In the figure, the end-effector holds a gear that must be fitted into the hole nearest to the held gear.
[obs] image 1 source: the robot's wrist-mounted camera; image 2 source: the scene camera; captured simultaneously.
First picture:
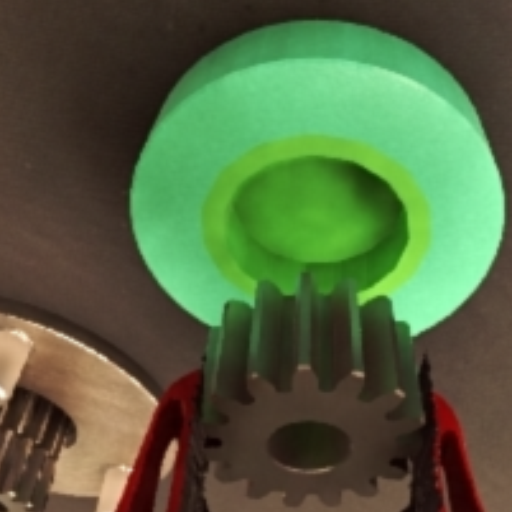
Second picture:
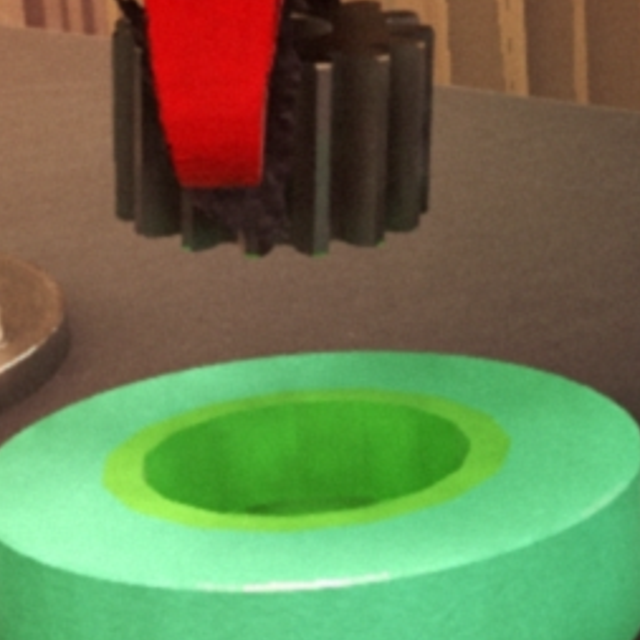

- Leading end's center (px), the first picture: x=310, y=351
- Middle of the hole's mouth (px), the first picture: x=315, y=234
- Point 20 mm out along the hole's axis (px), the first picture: x=313, y=291
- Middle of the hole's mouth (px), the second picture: x=304, y=455
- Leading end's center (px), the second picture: x=270, y=209
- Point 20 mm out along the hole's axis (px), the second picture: x=293, y=319
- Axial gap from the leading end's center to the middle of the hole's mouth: 35.7 mm
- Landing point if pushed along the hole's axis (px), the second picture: x=290, y=456
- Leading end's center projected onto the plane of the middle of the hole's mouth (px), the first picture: x=315, y=240
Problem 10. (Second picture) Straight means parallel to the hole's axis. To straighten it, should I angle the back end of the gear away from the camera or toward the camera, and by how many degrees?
Away from the camera, 2.4 degrees
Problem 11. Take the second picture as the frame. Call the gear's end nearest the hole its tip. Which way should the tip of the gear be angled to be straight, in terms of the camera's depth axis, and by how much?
Toward the camera, 2.4°
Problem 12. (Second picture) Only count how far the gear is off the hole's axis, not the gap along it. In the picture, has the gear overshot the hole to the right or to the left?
It has overshot to the left.
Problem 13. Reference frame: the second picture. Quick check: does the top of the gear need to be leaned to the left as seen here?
Yes.
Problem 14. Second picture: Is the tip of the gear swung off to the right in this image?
No.
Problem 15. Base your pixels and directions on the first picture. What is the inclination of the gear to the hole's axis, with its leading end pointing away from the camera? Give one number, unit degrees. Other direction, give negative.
+5.5
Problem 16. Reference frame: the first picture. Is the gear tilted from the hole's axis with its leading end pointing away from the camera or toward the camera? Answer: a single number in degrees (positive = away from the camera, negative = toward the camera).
+5.5
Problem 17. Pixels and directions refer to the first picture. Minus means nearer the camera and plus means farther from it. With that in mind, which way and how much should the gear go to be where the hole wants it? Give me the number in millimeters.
-2.0 mm
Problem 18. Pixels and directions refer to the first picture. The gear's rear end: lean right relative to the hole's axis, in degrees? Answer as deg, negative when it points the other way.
+1.9
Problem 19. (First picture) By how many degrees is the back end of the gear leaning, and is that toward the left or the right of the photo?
1.9°, toward the right.
